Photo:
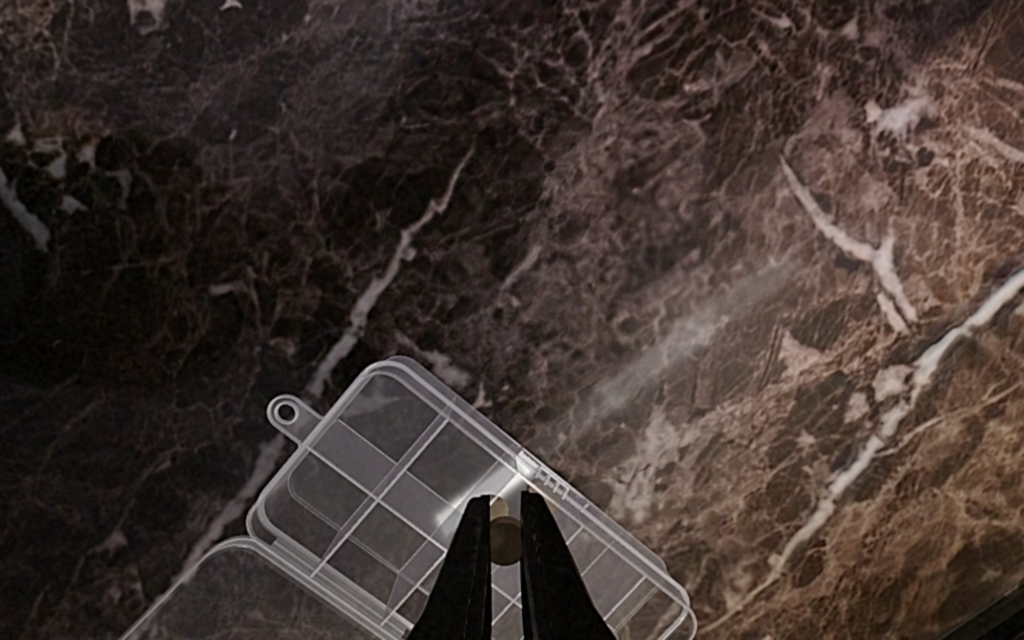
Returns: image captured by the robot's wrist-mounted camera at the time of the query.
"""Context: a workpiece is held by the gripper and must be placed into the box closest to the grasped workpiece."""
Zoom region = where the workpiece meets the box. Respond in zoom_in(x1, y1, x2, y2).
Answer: zoom_in(370, 330, 680, 640)
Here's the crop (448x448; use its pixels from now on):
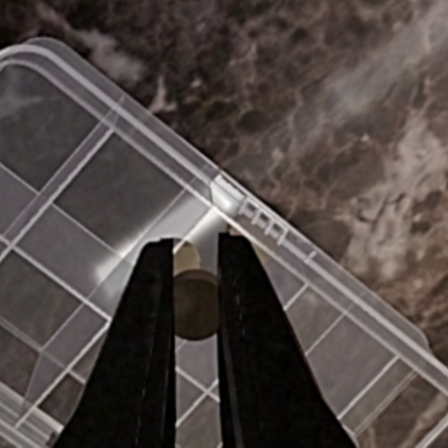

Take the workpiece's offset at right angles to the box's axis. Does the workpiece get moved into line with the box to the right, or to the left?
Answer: right
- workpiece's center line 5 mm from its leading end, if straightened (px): (195, 313)
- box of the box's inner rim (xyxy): [114, 210, 305, 389]

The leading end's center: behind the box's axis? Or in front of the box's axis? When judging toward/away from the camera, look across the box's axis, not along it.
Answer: in front
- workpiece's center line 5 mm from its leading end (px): (195, 313)
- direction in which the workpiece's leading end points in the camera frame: [-0.03, -0.11, 0.99]
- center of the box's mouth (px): (210, 301)

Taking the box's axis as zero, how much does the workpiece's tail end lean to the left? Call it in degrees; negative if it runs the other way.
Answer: 0
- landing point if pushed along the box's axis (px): (194, 273)

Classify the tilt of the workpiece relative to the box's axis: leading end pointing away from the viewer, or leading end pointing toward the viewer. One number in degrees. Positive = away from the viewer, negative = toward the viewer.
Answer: 1
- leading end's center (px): (194, 293)
